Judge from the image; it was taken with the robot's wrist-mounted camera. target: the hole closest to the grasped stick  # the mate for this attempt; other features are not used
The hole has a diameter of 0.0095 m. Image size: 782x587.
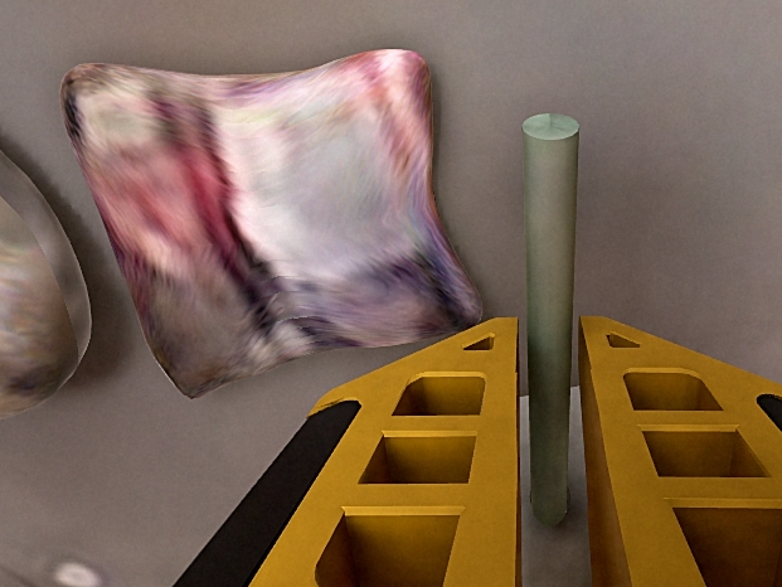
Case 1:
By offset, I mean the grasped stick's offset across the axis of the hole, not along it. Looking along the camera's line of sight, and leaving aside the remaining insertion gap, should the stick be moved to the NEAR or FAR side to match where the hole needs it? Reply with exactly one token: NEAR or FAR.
FAR
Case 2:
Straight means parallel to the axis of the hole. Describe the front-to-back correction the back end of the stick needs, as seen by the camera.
Leaning away from the camera
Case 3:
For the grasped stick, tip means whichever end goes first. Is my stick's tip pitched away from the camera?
Yes.
